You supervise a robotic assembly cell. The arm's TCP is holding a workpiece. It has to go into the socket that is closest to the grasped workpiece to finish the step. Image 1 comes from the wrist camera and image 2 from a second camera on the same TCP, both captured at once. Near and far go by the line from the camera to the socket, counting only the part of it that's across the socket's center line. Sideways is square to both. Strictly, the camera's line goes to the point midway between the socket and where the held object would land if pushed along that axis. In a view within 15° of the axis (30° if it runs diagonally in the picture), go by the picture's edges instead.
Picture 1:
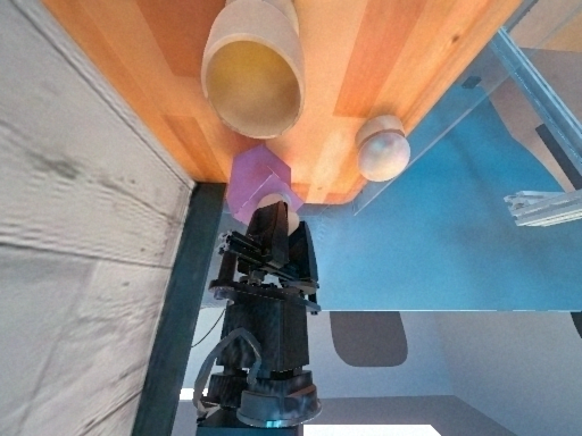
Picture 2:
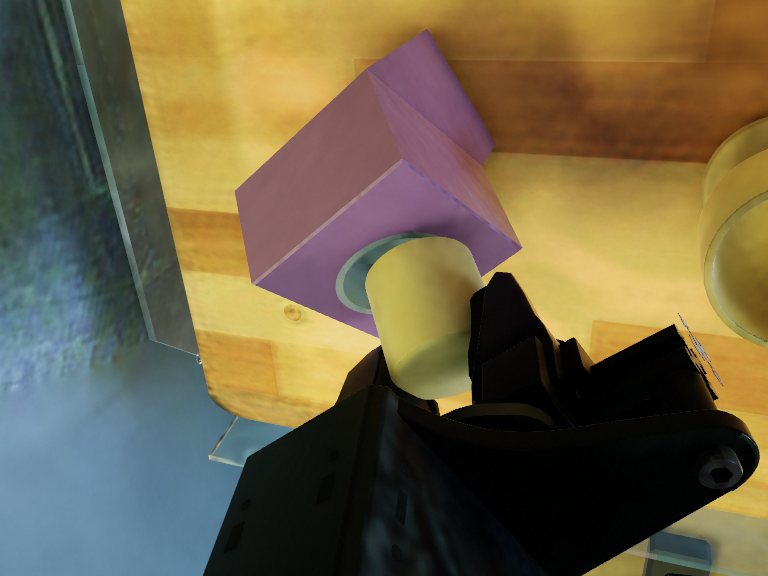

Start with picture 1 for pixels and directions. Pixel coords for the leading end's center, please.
[272, 207]

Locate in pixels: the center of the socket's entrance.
[275, 207]

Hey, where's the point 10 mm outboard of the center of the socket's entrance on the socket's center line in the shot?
[279, 212]

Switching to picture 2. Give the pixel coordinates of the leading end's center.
[419, 275]

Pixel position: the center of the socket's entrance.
[397, 276]

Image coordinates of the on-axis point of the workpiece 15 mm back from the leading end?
[435, 321]

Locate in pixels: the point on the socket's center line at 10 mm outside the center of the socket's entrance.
[407, 305]

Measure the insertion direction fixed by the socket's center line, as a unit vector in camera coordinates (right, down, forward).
[-0.25, -0.77, 0.58]

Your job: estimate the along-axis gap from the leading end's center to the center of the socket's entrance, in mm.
5

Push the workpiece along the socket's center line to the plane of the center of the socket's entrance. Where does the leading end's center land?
[414, 260]

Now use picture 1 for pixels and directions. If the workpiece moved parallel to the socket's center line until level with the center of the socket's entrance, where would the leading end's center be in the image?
[270, 204]

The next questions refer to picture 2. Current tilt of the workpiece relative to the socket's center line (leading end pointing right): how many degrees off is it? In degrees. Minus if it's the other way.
1.0

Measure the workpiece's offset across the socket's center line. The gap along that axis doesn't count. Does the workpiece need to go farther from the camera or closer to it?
Farther from the camera, by 4 mm.

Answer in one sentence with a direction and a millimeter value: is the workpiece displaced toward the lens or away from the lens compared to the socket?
It is displaced 4 mm toward the lens.
